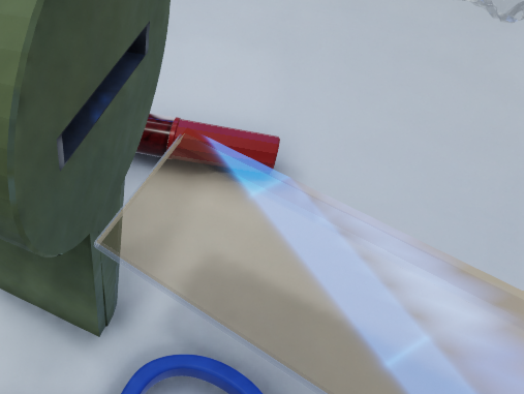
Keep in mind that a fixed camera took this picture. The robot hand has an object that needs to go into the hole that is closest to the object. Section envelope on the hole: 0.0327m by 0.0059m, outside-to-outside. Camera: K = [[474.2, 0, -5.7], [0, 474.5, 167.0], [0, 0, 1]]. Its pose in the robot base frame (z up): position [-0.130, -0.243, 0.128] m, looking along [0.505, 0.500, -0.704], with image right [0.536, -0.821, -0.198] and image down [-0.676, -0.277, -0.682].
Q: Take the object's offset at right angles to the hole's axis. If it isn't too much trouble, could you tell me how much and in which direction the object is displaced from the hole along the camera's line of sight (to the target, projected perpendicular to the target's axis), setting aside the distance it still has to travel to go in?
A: 1 mm away from the camera
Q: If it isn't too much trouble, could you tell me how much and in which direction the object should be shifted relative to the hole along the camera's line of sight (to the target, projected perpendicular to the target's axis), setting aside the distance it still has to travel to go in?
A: 1 mm toward the camera
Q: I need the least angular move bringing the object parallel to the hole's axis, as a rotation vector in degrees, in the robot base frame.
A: [-11, 0, 8]
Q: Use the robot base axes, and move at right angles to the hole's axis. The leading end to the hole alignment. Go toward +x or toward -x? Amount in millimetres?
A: +x, 9 mm
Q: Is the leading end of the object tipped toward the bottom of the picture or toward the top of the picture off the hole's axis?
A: Up
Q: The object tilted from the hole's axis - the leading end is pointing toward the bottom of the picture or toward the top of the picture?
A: Up
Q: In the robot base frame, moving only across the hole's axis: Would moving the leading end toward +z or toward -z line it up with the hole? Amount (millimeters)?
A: +z, 10 mm
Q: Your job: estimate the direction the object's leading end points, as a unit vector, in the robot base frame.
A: [0.14, 0.97, 0.19]
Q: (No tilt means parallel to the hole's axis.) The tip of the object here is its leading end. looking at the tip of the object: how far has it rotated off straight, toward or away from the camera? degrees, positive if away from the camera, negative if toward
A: -2.1°
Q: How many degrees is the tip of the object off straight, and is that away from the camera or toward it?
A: 2.1°, toward the camera
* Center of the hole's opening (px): (109, 89)
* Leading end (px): (142, 182)
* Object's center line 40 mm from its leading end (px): (424, 341)
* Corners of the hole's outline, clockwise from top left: (146, 26), (145, 54), (64, 164), (61, 134)
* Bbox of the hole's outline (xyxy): [61, 26, 146, 164]
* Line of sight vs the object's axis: 80.5°
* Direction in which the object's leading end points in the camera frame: [-0.76, -0.49, 0.43]
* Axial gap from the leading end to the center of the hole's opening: 9 mm
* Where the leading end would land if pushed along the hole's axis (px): (90, 166)
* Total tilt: 13.4°
